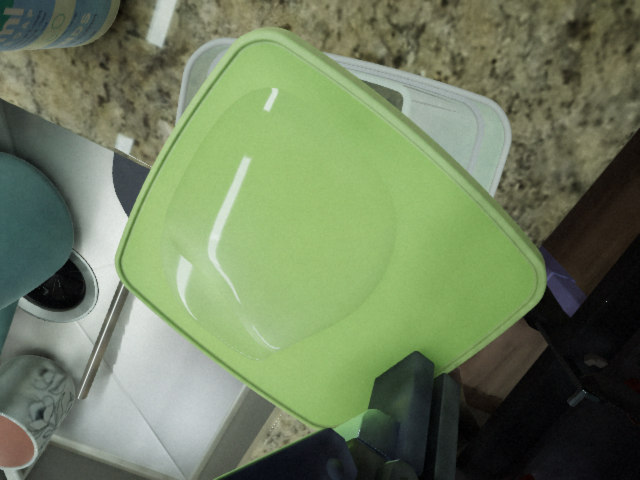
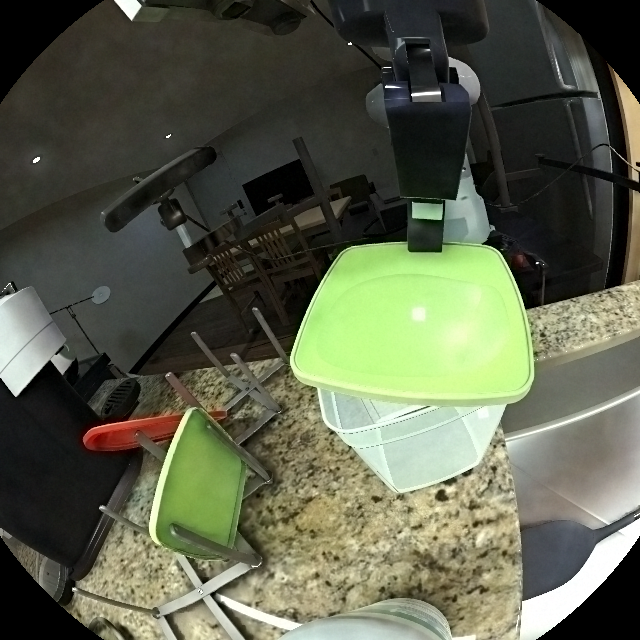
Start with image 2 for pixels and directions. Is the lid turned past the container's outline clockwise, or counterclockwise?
clockwise

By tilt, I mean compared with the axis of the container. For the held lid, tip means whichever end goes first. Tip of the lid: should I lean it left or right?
Right.

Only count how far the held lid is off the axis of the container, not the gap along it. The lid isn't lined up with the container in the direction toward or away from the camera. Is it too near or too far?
Too near

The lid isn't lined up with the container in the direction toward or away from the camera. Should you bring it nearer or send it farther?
Farther

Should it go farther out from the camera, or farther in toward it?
Farther out from the camera, 1.4 mm.

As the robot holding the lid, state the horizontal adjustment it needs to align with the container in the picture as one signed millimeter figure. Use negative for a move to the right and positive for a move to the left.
+8.9 mm

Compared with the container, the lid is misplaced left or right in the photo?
Right

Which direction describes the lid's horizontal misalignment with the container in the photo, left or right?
Right

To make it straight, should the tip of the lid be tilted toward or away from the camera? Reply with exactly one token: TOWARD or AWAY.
TOWARD

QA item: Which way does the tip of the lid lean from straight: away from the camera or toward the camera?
The tip leans 11° away from the camera.
